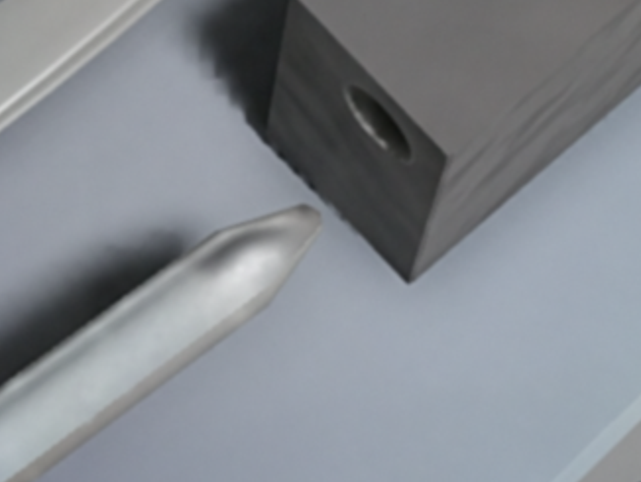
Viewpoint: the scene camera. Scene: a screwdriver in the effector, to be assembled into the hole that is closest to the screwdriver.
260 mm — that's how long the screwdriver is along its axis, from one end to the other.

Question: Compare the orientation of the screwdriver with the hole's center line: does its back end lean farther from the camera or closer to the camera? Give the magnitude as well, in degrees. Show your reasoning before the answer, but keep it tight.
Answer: If it were straight, the screwdriver would be seen about 75° from end-on
It's seen about 65° from end-on
Its back end leans 75 - 65 = 10° closer to the camera, so its leading end points farther from the camera
Answer: 10 degrees closer
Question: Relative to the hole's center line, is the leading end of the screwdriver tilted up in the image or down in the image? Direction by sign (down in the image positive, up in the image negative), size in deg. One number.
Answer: 4
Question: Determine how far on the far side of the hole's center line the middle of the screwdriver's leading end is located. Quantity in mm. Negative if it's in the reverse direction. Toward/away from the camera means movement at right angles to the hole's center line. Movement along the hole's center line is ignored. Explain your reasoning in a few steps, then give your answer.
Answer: Leading end at (319,211), hole at (377,123)
Gap along the axis ≈ 11.8 mm
Pushed straight in, it lands at (421,125)
Its miss has a component of 32.1 px closer to the camera
Scale that way ≈ 3.27 px/mm
Offset = 32.1 / 3.27 = 9.8 mm
Answer: -9.8
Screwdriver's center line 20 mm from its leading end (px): (140,343)
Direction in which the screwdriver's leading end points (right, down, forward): [0.65, -0.50, 0.57]
